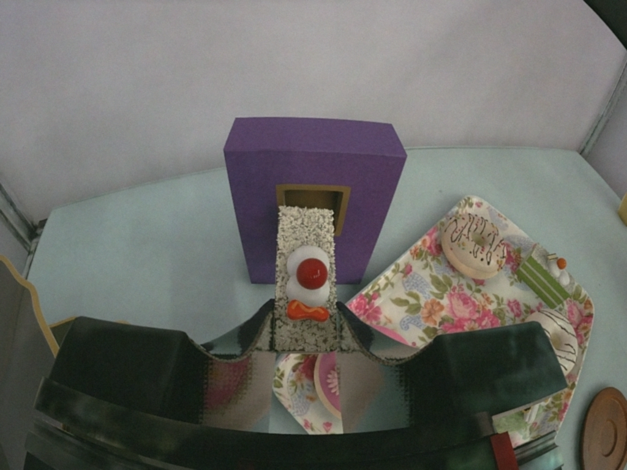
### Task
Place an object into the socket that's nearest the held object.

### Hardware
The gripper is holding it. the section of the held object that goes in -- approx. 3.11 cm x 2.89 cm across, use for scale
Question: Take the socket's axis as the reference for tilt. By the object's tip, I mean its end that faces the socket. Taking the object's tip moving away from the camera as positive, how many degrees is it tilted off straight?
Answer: -12°
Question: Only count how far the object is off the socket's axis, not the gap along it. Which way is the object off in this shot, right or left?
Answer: It's off to the left.
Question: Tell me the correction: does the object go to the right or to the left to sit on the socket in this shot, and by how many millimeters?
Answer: To the right, 4.9 millimeters
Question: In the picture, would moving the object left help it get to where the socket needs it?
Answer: No
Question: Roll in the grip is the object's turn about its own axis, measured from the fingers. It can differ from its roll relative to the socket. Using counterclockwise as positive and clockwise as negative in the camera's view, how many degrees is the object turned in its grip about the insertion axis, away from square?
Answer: -6°
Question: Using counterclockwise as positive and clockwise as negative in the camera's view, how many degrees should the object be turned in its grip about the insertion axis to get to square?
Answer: +6°
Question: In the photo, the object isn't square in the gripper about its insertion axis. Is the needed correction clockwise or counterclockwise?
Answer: Counterclockwise
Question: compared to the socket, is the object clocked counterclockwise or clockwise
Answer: clockwise
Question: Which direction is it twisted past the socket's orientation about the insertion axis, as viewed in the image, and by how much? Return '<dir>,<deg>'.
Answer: clockwise,4
